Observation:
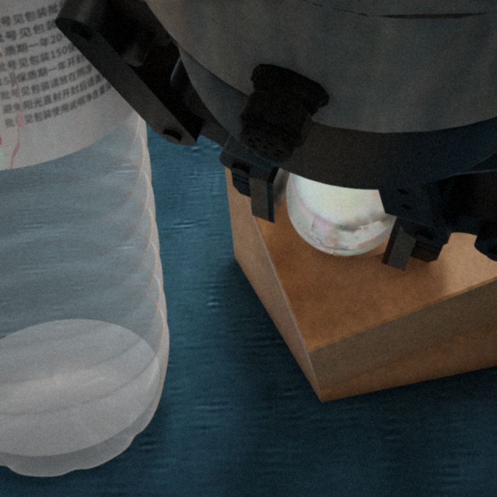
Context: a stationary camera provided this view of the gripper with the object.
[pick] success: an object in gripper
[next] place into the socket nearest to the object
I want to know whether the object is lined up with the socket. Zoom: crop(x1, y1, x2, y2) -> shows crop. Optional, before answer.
crop(187, 90, 497, 400)
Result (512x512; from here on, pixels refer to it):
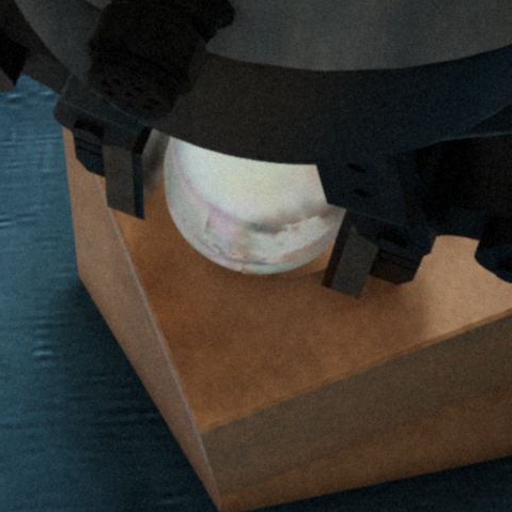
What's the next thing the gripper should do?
Tilt the object's back end 11° to the left and 3° further from the camera, pivoting on its leading end. Move the object 4.0 mm to the right and 8.0 mm further from the camera. Then slide it straight in.
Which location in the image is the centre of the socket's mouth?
[278, 177]
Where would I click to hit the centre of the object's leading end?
[256, 187]
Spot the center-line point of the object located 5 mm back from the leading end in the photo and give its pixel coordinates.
[260, 175]
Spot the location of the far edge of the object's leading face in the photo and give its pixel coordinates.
[241, 103]
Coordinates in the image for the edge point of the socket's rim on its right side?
[388, 156]
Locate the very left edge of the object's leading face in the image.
[163, 198]
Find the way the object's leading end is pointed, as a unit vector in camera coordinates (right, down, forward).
[-0.04, 0.39, 0.92]
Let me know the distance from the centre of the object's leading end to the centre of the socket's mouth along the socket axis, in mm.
13.8 mm
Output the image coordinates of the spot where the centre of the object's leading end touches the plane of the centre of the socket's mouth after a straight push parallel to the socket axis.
[263, 222]
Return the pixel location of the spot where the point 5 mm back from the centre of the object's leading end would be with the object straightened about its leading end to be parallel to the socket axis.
[254, 174]
